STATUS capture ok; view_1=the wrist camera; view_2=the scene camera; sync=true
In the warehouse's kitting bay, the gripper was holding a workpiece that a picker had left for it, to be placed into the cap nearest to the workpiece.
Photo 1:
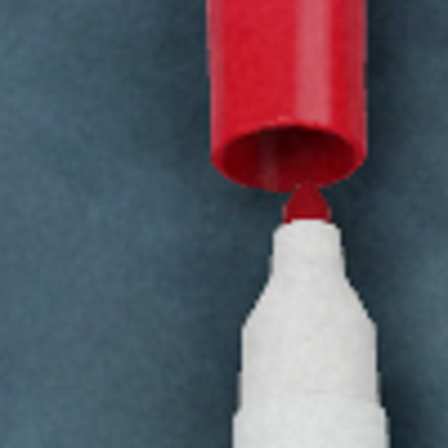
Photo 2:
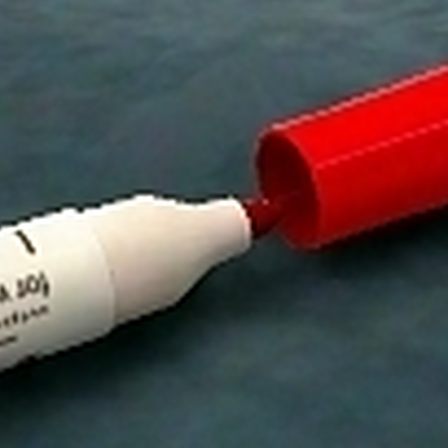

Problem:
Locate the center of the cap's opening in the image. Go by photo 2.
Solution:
[287, 188]
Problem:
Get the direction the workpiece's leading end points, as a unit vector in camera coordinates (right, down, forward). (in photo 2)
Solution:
[0.88, -0.17, 0.45]
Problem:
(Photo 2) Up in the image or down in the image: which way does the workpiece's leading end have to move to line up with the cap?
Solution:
Up
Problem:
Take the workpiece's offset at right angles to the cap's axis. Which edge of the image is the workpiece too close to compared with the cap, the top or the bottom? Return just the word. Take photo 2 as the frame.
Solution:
bottom
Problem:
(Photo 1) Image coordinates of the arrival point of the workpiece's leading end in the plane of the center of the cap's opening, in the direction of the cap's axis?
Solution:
[306, 165]
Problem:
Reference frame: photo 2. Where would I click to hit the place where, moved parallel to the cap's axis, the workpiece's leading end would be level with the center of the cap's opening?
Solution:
[295, 205]
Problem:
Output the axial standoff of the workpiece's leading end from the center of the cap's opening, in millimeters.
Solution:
2.3 mm
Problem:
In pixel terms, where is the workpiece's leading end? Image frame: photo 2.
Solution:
[279, 211]
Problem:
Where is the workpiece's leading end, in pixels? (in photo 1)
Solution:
[306, 184]
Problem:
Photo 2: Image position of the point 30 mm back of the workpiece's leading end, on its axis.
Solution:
[56, 281]
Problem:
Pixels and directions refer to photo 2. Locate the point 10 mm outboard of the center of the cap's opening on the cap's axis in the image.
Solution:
[217, 212]
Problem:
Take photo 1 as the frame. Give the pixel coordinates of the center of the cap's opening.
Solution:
[288, 158]
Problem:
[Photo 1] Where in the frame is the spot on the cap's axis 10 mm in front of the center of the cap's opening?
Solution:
[290, 244]
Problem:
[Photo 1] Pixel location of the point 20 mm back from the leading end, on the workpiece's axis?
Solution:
[309, 360]
